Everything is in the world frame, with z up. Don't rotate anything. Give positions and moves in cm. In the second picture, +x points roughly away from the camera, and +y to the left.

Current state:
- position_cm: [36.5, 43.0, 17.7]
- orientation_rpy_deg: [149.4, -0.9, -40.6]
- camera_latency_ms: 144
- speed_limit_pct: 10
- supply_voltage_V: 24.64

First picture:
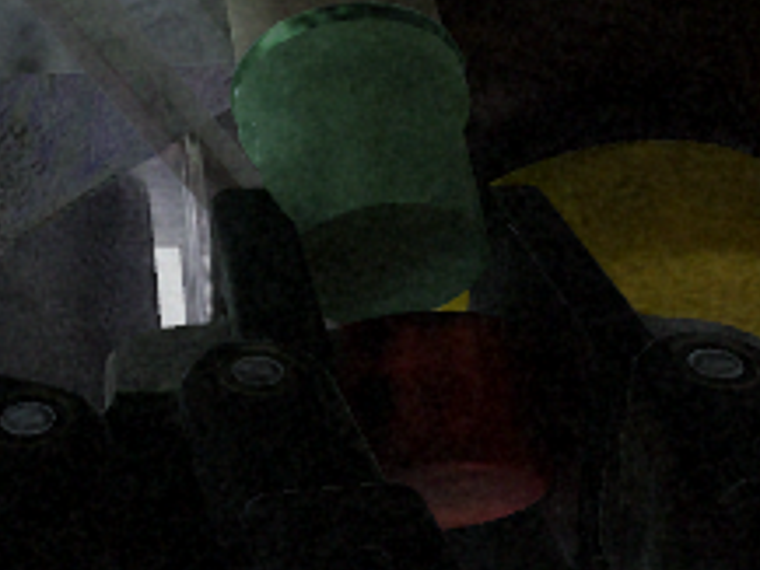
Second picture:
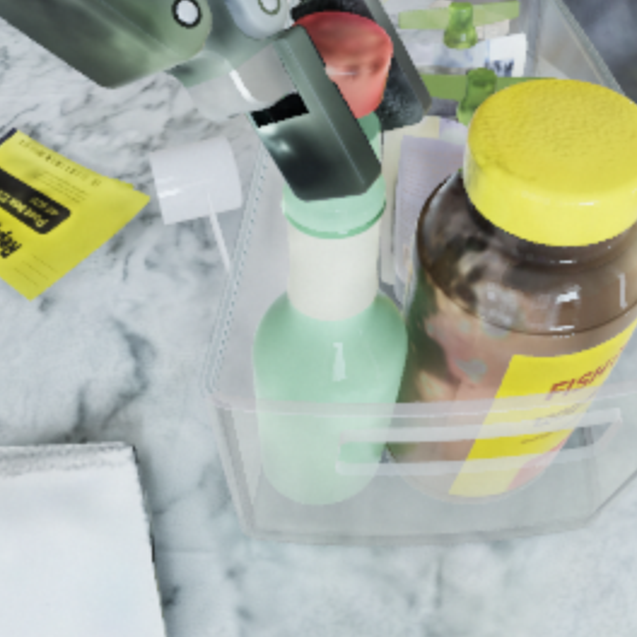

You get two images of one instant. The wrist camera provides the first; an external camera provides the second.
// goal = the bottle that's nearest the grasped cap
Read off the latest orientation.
[149.4, -0.9, -40.6]

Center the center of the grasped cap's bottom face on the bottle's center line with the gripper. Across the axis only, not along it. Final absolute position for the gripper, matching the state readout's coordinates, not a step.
[36.5, 43.0, 17.7]
